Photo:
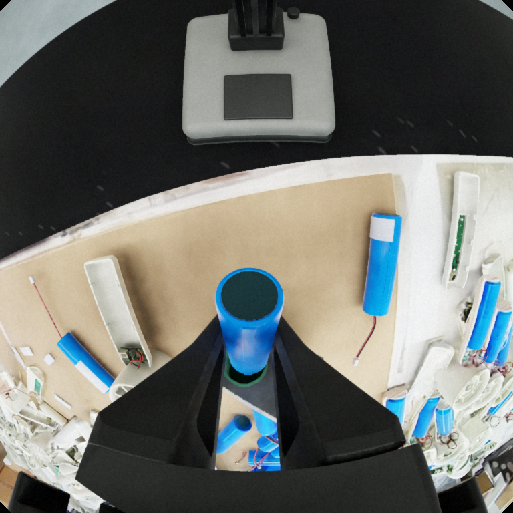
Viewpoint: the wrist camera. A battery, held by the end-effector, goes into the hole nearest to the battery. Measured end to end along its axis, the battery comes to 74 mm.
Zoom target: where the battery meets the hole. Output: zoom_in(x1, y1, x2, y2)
zoom_in(190, 270, 340, 420)
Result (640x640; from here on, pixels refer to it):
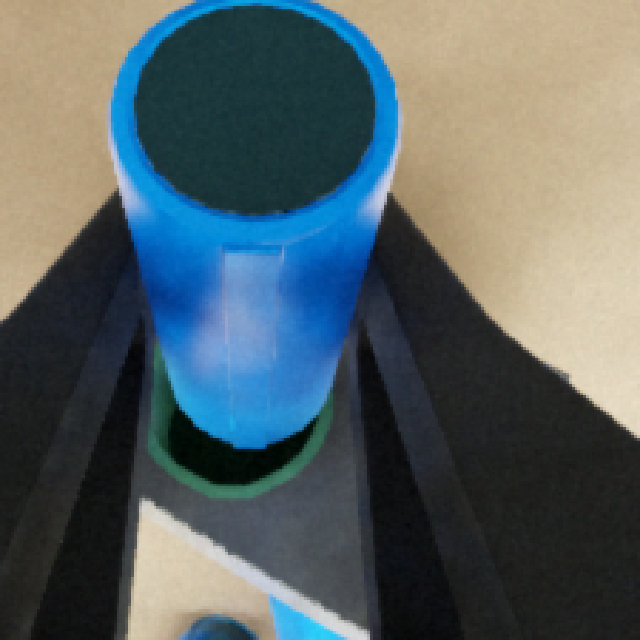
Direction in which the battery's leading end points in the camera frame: [-0.03, 0.62, 0.78]
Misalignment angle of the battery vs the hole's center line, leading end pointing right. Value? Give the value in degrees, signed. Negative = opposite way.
-3
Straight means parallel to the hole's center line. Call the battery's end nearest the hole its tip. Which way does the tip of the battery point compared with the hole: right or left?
Left
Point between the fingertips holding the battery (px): [253, 222]
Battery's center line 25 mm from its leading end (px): [251, 316]
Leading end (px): [251, 372]
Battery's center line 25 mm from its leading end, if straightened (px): [238, 309]
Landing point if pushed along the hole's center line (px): [251, 375]
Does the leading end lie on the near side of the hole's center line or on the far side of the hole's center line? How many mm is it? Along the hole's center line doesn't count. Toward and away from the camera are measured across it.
3 mm to the far side
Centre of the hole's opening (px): [233, 402]
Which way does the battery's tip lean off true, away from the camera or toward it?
Away
